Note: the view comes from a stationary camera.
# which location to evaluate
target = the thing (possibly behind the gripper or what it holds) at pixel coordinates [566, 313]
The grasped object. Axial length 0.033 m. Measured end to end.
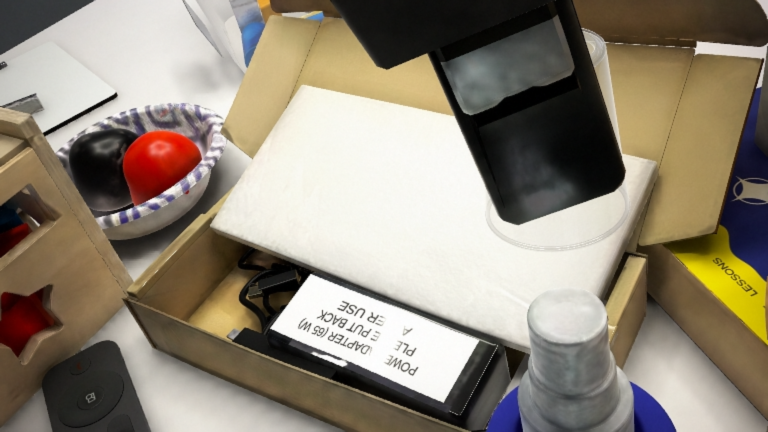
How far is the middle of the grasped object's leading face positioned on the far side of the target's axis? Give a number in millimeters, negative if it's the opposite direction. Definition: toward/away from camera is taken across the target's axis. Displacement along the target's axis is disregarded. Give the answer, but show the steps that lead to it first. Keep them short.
Lower end at (556, 208), target at (566, 313)
Gap along the axis ≈ 32.9 mm
Pushed straight on, it lands at (566, 319)
Its miss has a component of 5.7 px towards the camera
Scale that way ≈ 3.43 px/mm
Offset = 5.7 / 3.43 = 1.7 mm
So: -1.7

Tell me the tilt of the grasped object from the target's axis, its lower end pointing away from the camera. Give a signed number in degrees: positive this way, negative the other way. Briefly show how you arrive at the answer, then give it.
If it were straight, the grasped object would be seen about 49° from end-on
It's seen about 55° from end-on
Its tail end leans 55 - 49 = 6° away from the camera, so its lower end points towards the camera
So: -6
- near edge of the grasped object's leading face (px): (560, 252)
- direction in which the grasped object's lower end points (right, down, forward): [0.20, 0.81, 0.55]
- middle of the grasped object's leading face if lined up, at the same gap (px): (556, 203)
